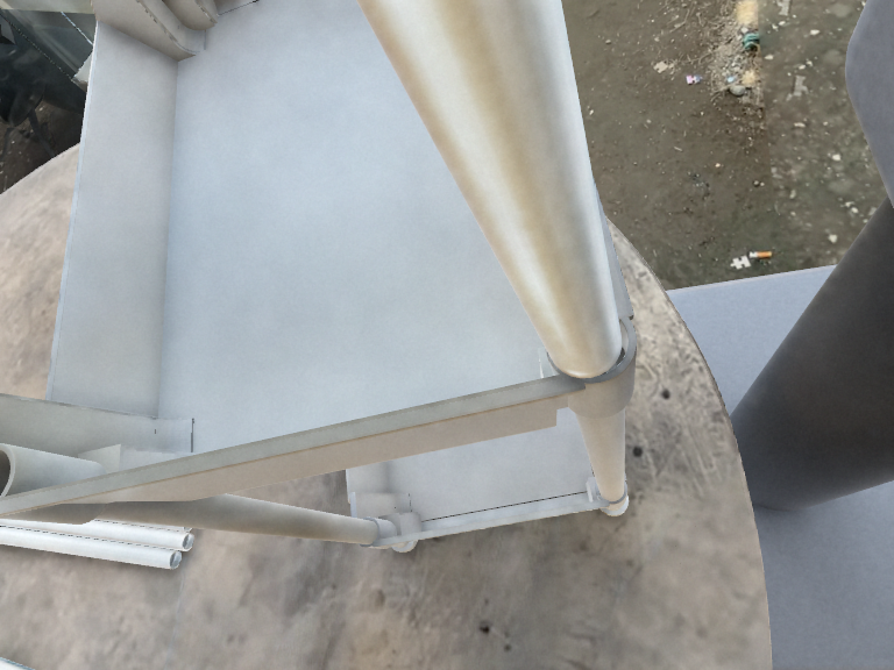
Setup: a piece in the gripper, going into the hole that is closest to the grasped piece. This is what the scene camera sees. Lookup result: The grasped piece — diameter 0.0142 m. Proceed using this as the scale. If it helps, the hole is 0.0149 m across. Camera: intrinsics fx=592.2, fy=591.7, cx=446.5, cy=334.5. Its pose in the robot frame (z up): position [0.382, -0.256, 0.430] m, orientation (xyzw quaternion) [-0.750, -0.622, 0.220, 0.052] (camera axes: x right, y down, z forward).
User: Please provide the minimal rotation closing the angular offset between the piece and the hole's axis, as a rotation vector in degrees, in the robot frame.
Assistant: [-3, 0, 0]

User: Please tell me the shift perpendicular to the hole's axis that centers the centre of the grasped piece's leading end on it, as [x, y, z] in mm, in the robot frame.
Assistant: [-1.7, 1.2, 0.0]

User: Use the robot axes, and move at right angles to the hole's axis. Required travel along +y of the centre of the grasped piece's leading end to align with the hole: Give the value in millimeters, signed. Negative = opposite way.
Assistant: +1.2

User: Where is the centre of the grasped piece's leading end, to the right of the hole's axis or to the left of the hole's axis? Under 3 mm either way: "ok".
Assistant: ok

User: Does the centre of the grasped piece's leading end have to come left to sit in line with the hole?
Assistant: No

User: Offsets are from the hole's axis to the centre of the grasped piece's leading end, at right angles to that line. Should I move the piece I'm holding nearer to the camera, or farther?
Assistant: I should move it farther.

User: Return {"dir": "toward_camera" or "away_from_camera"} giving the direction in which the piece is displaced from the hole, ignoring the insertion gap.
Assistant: {"dir": "toward_camera"}

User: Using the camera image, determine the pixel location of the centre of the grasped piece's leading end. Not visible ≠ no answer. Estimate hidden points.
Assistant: (584, 344)

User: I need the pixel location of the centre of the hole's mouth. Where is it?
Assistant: (589, 340)

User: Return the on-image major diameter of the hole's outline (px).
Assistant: 76

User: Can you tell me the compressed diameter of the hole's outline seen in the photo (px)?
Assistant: 68

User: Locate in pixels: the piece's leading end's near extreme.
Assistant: (590, 378)

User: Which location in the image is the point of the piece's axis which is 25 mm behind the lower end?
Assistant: (566, 293)

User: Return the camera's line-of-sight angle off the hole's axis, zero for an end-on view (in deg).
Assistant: 20.3

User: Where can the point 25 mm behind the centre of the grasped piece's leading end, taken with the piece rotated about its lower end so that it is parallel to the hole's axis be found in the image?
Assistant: (575, 291)

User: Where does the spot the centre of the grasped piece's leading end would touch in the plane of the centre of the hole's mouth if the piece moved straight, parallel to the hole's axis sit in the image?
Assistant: (585, 349)
